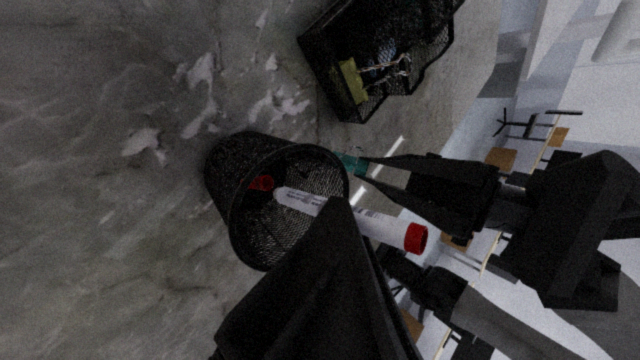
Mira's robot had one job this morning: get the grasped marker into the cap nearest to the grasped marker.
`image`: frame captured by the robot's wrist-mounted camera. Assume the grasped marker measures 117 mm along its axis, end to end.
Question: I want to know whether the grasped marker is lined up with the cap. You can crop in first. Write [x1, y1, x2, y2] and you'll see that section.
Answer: [230, 140, 330, 240]
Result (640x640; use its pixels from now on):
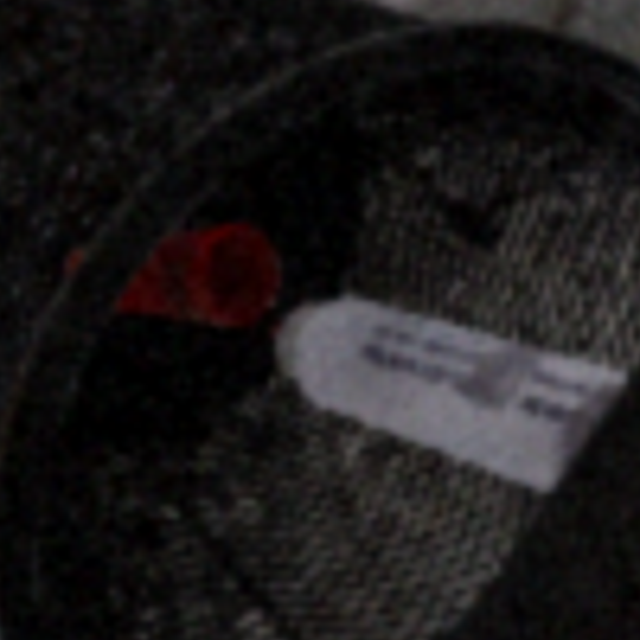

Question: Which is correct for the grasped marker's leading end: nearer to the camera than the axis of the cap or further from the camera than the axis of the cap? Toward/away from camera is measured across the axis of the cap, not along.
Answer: Nearer

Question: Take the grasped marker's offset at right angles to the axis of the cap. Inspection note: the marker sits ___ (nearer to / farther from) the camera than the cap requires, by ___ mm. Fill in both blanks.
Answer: Nearer to, 5 mm
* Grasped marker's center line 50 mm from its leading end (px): x=542, y=418
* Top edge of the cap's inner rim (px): x=244, y=229
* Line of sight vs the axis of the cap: 43 deg
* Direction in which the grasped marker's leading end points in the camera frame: [-0.73, -0.14, 0.67]
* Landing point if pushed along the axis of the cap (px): x=217, y=329
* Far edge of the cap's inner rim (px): x=277, y=275

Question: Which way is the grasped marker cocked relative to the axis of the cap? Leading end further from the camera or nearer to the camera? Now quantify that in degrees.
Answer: Further, 11 deg

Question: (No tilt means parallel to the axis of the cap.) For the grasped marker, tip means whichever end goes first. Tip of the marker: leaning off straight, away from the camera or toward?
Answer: Away

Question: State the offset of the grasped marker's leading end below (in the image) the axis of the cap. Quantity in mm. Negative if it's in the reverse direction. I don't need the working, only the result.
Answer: 8

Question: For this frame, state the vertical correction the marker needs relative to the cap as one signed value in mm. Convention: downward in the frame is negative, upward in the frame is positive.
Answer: +8 mm
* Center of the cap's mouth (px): x=243, y=274
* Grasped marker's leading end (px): x=272, y=330
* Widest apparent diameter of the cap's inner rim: 89 px
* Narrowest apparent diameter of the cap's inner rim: 68 px
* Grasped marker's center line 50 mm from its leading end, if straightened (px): x=601, y=334
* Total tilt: 15 deg
